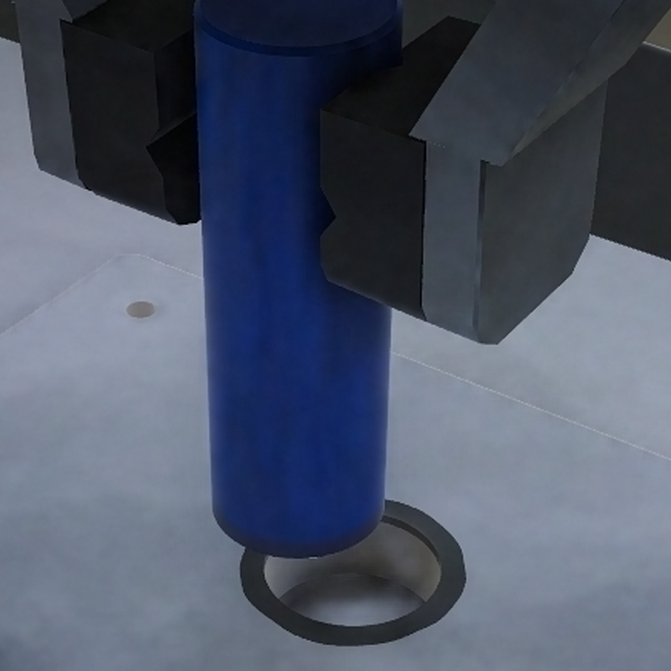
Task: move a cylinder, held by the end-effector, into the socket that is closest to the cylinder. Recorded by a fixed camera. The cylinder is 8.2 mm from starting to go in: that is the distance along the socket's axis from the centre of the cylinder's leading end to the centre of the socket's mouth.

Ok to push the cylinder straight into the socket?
Not yet. Shift the cylinder 5.2 mm to the right and 1.1 mm away from the viewer. Then guide it straight in.
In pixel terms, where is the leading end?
(298, 506)
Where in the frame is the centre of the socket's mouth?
(352, 566)
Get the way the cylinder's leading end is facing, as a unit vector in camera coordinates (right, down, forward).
[0.02, 0.75, 0.66]
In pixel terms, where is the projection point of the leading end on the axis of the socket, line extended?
(353, 499)
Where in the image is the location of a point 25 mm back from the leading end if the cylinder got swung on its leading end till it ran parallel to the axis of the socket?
(297, 277)
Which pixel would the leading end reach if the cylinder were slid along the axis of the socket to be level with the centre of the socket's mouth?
(298, 573)
